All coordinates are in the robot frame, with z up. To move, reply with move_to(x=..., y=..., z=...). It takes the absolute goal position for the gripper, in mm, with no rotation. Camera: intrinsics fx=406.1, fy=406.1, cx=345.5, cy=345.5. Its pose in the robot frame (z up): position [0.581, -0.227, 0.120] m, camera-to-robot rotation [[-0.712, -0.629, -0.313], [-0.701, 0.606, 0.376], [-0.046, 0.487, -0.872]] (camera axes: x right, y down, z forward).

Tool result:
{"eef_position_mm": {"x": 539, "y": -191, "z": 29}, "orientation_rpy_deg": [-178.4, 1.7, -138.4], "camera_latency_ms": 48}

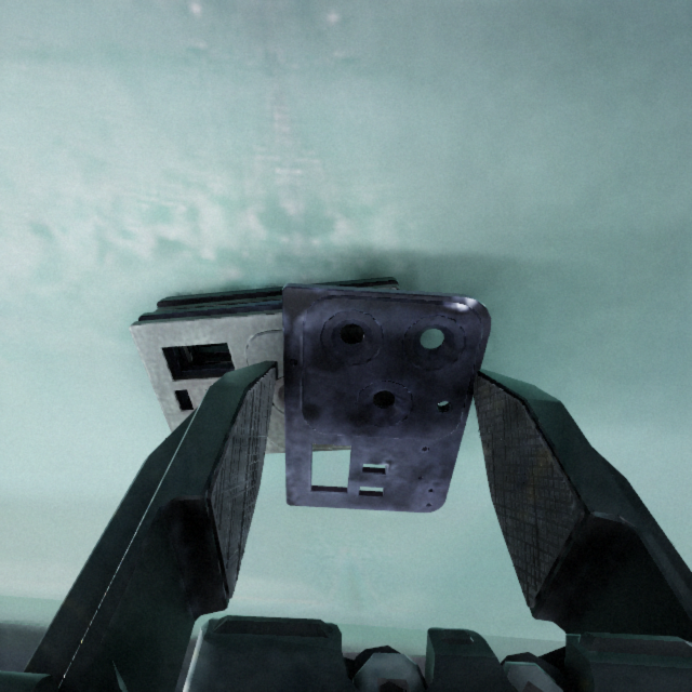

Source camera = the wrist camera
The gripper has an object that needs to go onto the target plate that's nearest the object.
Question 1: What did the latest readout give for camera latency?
48 ms

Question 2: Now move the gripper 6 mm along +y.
move_to(x=539, y=-185, z=29)
